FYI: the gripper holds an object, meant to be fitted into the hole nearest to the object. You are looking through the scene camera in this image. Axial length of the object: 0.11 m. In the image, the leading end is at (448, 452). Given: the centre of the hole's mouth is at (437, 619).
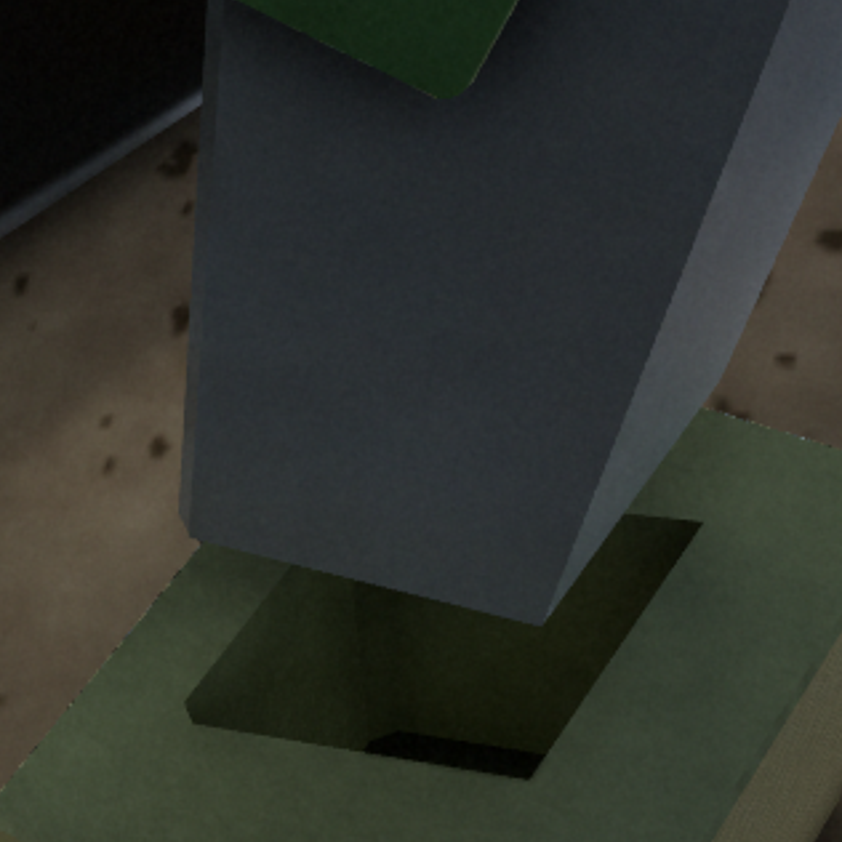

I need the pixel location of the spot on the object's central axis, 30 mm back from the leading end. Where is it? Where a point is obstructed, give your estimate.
(532, 137)

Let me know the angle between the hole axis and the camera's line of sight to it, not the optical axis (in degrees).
38°

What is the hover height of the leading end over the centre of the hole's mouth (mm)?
17 mm

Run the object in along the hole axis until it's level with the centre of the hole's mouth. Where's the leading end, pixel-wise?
(453, 586)

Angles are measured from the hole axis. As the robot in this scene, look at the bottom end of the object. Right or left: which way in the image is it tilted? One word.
left

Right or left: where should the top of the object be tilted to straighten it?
left

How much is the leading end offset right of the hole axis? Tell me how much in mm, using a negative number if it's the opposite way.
+1

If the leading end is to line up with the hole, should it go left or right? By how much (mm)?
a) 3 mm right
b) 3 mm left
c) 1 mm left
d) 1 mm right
c

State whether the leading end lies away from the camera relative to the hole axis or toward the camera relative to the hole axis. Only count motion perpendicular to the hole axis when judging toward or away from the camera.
Away

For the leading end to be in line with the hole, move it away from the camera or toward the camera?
Toward

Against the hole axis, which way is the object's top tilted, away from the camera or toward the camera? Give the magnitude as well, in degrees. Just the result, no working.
Toward, 4°

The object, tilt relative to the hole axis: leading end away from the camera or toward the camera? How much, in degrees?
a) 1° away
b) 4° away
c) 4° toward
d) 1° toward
b
